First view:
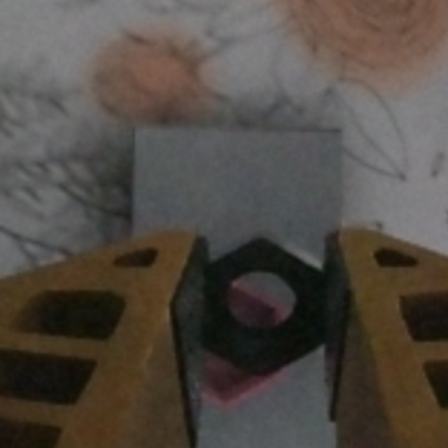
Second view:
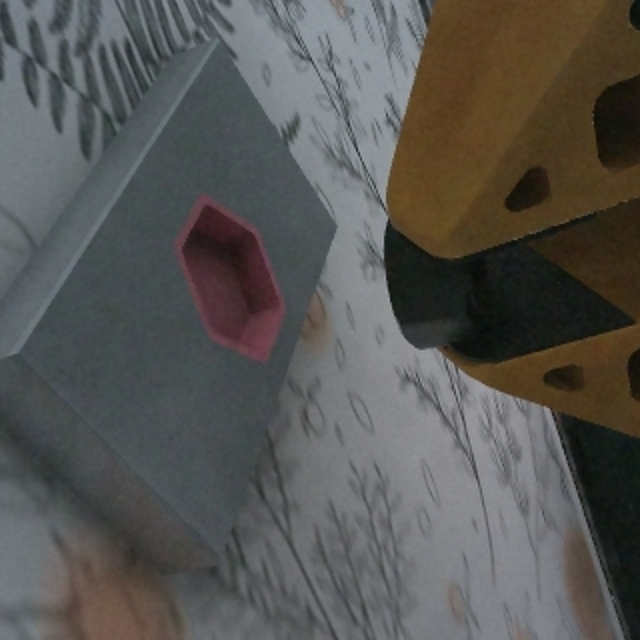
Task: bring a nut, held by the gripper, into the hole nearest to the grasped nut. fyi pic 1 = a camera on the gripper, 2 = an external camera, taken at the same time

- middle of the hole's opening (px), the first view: (225, 343)
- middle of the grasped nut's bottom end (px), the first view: (261, 293)
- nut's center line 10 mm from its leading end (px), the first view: (259, 309)
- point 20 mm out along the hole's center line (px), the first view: (242, 370)
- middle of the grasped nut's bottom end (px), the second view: (402, 279)
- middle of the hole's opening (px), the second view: (234, 280)
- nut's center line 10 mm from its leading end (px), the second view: (474, 269)
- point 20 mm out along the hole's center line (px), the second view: (343, 245)
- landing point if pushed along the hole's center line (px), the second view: (202, 340)
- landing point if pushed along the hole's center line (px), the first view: (229, 266)

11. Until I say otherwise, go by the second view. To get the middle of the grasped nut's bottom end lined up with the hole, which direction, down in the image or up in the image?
up

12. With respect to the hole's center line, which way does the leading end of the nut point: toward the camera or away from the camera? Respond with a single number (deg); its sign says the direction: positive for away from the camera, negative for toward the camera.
-9

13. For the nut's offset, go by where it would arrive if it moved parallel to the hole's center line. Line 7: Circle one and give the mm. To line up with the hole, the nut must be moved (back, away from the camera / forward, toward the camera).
Back, away from the camera, 13.6 mm

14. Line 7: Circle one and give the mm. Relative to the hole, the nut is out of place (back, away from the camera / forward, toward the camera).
Forward, toward the camera, 13.6 mm

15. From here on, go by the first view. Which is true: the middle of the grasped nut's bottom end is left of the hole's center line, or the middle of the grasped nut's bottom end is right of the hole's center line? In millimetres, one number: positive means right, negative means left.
+0.8

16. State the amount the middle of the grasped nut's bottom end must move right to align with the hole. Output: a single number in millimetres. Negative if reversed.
-0.8
